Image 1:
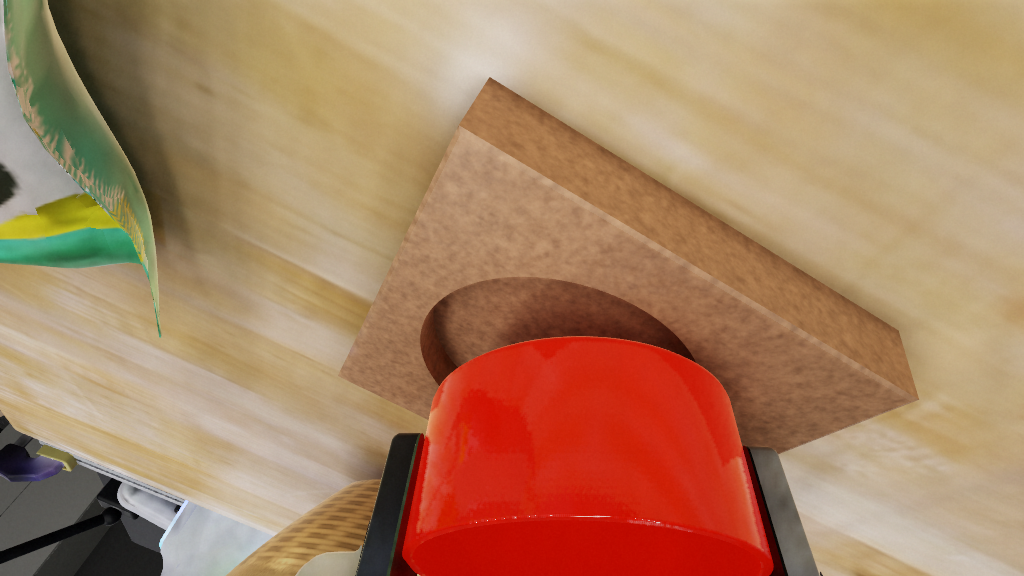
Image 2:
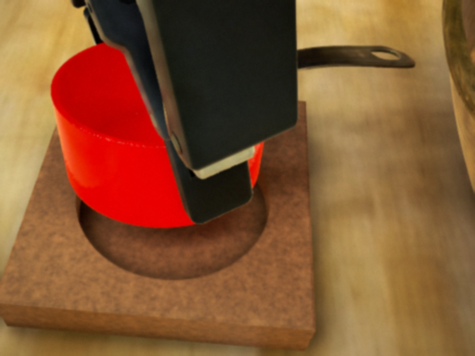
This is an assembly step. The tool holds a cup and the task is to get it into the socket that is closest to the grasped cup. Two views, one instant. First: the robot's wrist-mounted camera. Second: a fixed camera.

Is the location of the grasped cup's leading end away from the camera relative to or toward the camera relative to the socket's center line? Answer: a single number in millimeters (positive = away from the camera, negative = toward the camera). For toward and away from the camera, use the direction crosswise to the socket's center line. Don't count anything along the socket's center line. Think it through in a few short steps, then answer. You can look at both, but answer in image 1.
Image 1: leading end at (576, 414), socket at (553, 379)
Image 2: leading end at (165, 164), socket at (175, 193)
Let g be the gap along the axis, d the offset away from image 1's camera, and s the offset to the right in image 1
s ≈ 7.7 mm
In image 1 it looks 6.8 mm out along the axis: 0.83 g + 0.56 d - 0.02 s = 6.8
In image 2 it looks -3.9 mm across the axis (right is positive): 0.95 d - 0.3 s = -3.9
Solving: g = 9.5 mm, d = -1.7 mm
So: -1.7

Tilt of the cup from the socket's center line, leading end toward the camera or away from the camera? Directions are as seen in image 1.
Toward

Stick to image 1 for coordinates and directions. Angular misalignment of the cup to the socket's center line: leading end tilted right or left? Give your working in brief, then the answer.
Leading end at (576, 414)
30 mm back along its center line: (580, 546)
If it were straight, that would be at (551, 538)
The difference has a component of 30.1 px right
At about 4.9 px/mm, that's 30.1 / 4.9 = 6.1 mm
Its back end leans asin(6.1 / 30) = 12° that way, so its leading end points left
So: Left
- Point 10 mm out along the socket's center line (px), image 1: (545, 412)
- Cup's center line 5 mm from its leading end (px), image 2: (164, 153)
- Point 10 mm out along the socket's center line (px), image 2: (175, 177)
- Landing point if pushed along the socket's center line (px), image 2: (165, 179)
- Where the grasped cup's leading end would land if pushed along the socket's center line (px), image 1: (583, 383)

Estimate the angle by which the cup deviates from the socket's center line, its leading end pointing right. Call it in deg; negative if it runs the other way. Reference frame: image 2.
0
